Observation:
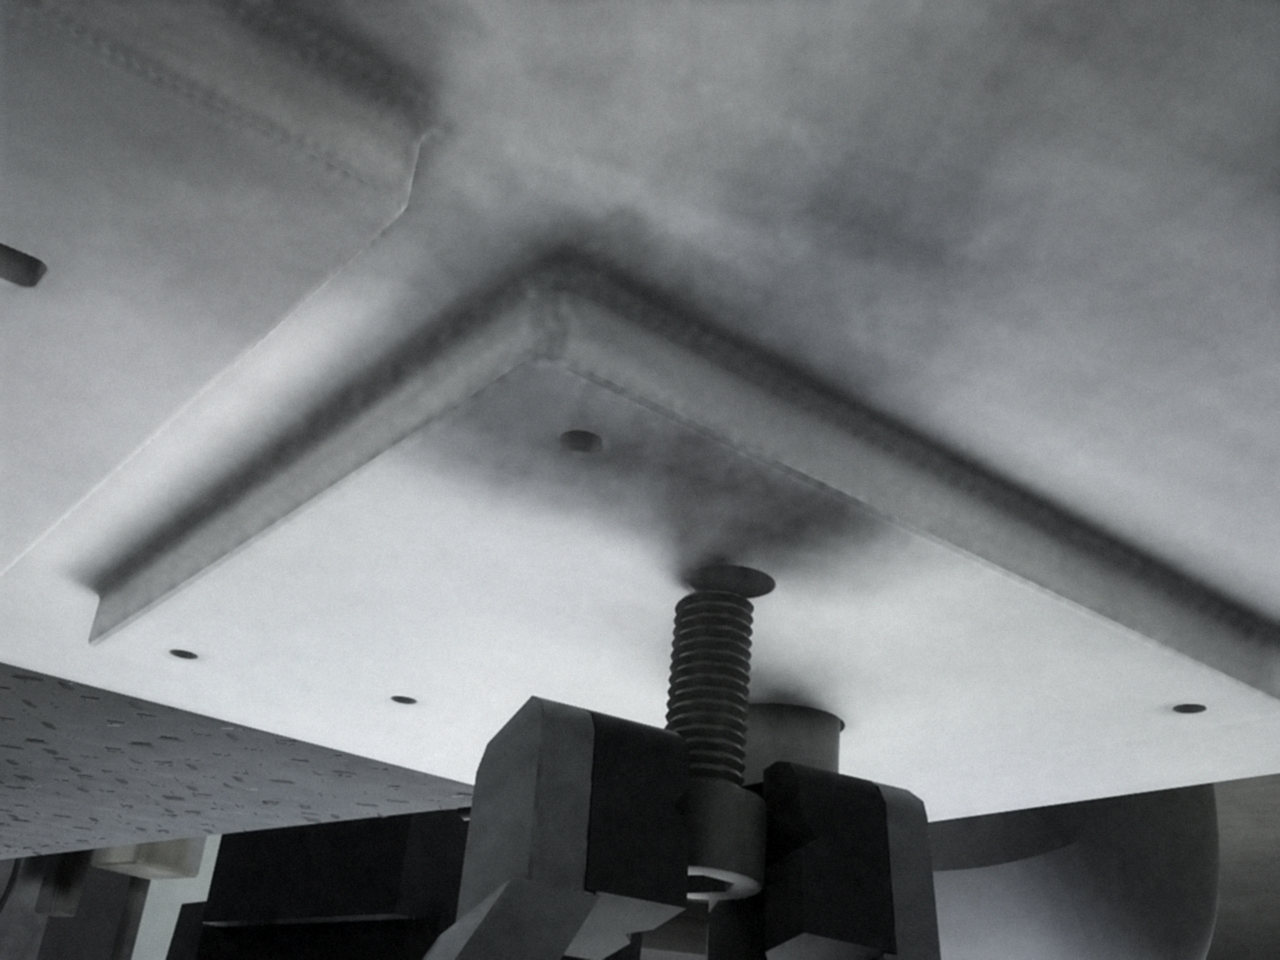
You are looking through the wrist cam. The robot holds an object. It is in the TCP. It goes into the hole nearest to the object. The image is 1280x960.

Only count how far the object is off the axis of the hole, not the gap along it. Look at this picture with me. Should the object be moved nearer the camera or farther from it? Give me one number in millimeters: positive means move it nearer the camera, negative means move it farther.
+1.6 mm
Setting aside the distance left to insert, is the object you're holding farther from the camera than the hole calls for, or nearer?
Farther
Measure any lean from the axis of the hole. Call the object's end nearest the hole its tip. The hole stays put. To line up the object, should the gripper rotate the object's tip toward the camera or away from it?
Rotate the tip 4° toward the camera.
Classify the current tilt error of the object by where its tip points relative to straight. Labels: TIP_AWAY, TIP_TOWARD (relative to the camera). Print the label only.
TIP_AWAY
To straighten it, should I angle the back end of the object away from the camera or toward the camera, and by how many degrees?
Away from the camera, 4 degrees
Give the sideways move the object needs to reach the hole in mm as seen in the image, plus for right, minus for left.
+1.6 mm
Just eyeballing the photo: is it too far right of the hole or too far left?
It's too far left.
